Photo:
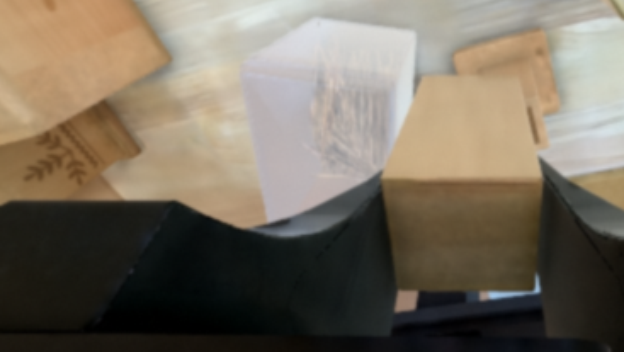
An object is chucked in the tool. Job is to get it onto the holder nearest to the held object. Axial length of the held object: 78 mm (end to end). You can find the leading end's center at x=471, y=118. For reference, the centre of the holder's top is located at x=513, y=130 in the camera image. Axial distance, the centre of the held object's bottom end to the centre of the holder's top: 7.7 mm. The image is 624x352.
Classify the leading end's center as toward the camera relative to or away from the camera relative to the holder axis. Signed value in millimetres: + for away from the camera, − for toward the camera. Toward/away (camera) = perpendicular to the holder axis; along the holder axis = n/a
-12.1
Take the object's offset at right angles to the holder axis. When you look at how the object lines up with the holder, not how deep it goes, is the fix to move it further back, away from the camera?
Yes
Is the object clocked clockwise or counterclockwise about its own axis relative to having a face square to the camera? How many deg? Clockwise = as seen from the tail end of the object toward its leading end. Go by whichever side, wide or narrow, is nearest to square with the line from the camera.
4° counterclockwise
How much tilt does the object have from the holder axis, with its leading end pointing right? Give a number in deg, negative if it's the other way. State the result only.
-1
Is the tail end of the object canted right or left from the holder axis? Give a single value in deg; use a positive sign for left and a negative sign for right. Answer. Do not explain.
-1
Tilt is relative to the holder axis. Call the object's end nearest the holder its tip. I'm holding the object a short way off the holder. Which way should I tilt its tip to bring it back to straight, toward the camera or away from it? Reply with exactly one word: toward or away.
toward
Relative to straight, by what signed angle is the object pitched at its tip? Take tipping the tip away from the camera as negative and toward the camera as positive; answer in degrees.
-5°
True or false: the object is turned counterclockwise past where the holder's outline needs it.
False
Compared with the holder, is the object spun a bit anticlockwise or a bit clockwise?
clockwise
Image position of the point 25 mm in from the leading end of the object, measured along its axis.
x=469, y=145
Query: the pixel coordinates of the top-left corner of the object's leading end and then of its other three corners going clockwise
x=421, y=75, x=518, y=74, x=515, y=157, x=428, y=158
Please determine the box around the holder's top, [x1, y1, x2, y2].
[473, 95, 551, 161]
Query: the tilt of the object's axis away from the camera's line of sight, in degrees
26
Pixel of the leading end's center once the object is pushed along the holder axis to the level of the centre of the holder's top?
x=471, y=110
